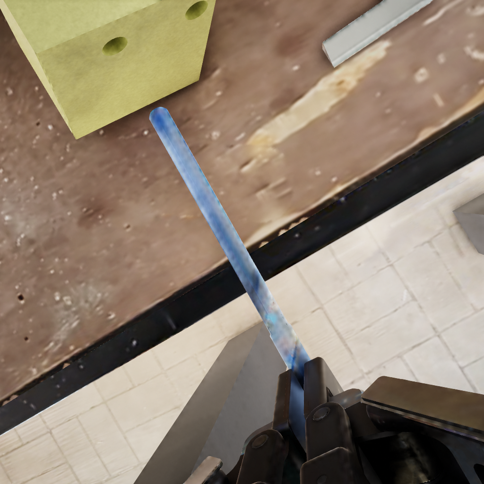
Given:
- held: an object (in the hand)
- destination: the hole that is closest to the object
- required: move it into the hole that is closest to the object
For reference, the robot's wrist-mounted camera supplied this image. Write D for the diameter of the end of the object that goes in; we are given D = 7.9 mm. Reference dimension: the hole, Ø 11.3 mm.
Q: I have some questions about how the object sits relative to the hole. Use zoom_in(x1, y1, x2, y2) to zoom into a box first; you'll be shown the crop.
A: zoom_in(60, 10, 280, 230)
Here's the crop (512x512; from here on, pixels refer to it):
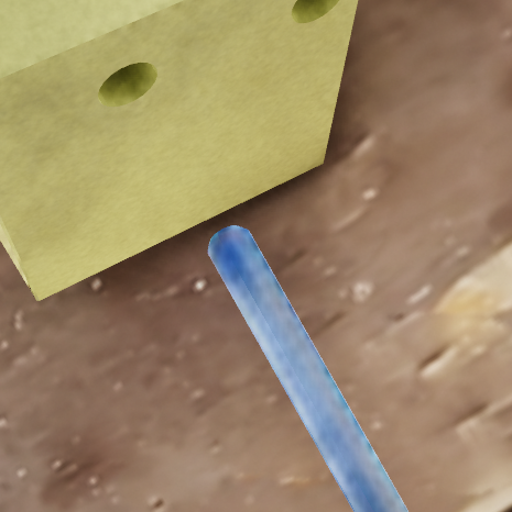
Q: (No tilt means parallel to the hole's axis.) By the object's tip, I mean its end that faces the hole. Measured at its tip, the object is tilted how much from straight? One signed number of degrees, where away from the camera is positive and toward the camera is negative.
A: +3°
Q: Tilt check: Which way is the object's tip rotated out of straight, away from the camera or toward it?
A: The tip is rotated 3° away from the camera.
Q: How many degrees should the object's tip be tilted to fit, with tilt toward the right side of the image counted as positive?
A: -2°
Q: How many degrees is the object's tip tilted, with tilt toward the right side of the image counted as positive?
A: 2°
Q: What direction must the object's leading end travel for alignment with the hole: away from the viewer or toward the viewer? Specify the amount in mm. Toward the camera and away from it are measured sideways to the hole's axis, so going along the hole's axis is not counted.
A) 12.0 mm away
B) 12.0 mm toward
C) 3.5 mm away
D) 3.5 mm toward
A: C
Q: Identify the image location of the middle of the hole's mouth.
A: (127, 85)
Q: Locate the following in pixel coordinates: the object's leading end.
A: (224, 235)
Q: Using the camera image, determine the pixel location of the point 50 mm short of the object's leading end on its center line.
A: (369, 491)
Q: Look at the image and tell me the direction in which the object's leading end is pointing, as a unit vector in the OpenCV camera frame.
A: [-0.49, -0.87, 0.06]
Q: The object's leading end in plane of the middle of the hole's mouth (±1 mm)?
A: No
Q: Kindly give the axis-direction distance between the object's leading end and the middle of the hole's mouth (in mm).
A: 32.2 mm
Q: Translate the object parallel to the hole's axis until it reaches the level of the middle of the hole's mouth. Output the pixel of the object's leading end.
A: (126, 73)
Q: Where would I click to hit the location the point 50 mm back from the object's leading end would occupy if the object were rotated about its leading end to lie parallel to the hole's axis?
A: (377, 488)
